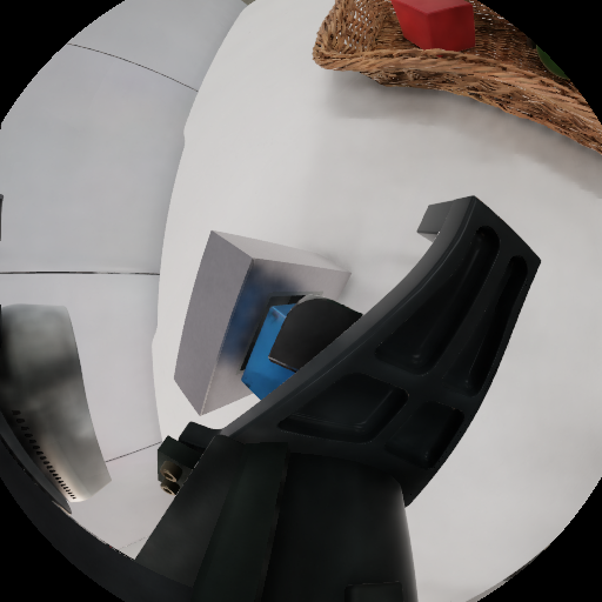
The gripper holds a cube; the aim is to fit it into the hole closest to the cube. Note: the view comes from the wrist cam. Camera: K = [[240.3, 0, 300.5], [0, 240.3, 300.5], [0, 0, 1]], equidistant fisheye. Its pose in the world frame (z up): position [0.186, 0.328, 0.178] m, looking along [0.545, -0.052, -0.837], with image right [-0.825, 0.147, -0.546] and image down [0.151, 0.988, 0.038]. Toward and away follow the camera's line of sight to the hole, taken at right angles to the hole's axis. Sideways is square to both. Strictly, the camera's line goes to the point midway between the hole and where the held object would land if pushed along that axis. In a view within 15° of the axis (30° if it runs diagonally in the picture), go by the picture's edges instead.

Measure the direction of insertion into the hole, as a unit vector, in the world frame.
[0.77, -0.64, 0.00]
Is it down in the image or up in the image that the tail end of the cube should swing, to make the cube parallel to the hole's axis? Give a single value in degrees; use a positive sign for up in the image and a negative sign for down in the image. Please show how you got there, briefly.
Leading end at [282, 338]
10 mm back along its center line: [294, 348]
If it were straight, that would be at [294, 348]
The difference has a component of 0.2 px up in the image
At about 1.73 px/mm, that's 0.2 / 1.73 = 0.1 mm
Its tail end leans asin(0.1 / 10) = 1° that way, so its leading end points down in the image
Final answer: -1
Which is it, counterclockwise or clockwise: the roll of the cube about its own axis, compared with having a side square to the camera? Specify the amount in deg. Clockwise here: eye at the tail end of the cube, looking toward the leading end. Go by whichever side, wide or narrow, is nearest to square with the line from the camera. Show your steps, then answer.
Across its leading end, its midline runs from [268, 369] to [299, 302]
Square to the camera, that would run from [256, 370] to [308, 306]
So it's rolled about 32° counterclockwise
Final answer: counterclockwise, 32°
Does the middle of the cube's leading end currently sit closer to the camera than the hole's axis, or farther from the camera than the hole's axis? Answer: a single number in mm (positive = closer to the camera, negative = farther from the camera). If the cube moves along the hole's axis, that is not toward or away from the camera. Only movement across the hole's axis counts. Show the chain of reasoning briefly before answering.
Leading end at [282, 338], hole at [282, 330]
Gap along the axis ≈ 5.3 mm
Pushed straight in, it lands at [276, 333]
Its miss has a component of 2.9 px closer to the camera
Scale that way ≈ 0.73 px/mm
Offset = 2.9 / 0.73 = 4.0 mm
Final answer: 4.0
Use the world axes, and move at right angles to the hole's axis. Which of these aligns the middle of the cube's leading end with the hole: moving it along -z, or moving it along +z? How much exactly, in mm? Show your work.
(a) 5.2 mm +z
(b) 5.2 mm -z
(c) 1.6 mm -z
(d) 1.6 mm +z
Move down in the image ≈ -3.4 mm, along [0.55, 0.66, 0.51]
Move farther from the camera ≈ 4.0 mm, along [0.33, 0.39, -0.86]
z: -3.4 × 0.51 + 4.0 × -0.86 = -5.2 mm
Final answer: b
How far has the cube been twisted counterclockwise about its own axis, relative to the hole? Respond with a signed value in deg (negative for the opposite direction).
0
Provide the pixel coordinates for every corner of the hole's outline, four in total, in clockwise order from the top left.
[270, 296], [320, 294], [290, 353], [239, 371]
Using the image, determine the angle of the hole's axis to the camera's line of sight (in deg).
64°
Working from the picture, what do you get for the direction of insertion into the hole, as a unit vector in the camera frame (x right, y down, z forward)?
[-0.73, -0.52, 0.45]
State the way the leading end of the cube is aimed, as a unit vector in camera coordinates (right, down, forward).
[-0.73, -0.51, 0.46]
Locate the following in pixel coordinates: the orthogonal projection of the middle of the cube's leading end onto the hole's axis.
[288, 335]
